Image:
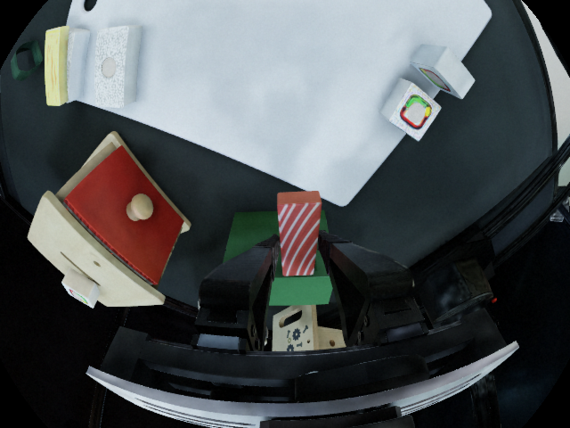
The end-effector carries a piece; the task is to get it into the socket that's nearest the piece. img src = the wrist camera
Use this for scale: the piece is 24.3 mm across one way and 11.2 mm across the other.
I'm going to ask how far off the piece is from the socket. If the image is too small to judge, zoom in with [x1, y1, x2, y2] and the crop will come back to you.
[220, 170, 370, 320]
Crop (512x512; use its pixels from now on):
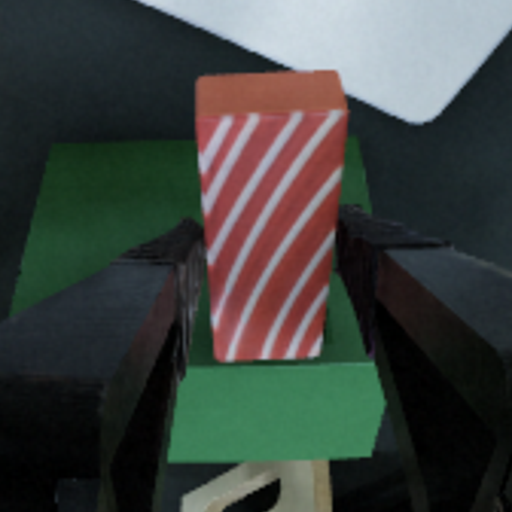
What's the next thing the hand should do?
Shift the piece 0.3 cm to the right and 1.3 cm further from the camera. Then push it straight in.
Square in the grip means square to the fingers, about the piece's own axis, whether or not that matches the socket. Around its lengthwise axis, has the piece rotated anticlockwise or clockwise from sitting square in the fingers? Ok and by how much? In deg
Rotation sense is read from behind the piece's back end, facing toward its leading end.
1° anticlockwise
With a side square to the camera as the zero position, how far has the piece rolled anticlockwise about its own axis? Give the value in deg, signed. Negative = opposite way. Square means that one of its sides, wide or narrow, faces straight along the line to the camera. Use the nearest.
4
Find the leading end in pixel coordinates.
(266, 340)
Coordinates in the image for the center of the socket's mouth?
(277, 323)
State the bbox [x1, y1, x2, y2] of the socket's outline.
[223, 299, 333, 347]
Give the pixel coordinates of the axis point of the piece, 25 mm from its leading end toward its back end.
(267, 277)
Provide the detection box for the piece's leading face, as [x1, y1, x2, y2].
[214, 318, 320, 363]
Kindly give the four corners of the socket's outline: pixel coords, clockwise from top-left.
(223, 301), (328, 299), (333, 344), (223, 347)
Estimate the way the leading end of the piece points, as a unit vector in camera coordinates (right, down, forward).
[0.04, 0.72, 0.69]
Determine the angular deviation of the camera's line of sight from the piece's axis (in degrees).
32
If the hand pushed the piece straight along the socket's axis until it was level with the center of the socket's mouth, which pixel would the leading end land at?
(266, 365)
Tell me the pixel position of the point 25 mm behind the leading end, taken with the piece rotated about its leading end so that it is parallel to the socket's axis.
(266, 274)
